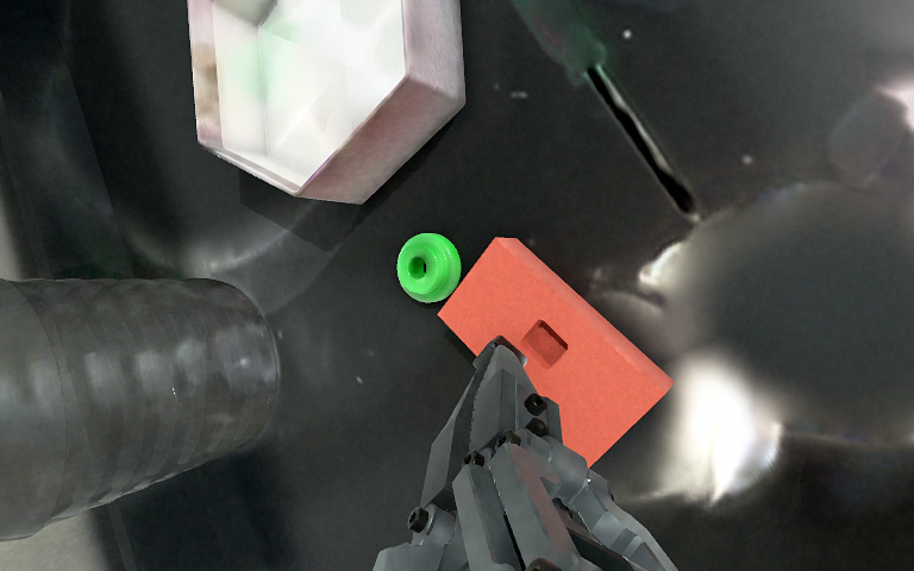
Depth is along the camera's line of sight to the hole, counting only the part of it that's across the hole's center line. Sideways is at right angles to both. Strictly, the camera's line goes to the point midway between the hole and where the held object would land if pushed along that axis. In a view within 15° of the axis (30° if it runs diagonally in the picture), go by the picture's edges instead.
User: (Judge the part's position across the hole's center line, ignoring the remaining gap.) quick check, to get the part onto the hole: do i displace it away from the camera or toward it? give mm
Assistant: toward the camera, 4.5 mm
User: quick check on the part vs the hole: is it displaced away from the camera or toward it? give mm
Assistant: away from the camera, 4.5 mm
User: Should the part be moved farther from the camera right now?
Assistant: No
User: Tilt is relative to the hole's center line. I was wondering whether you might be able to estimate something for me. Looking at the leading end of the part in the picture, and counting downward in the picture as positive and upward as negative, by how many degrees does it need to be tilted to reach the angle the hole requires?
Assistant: +9°
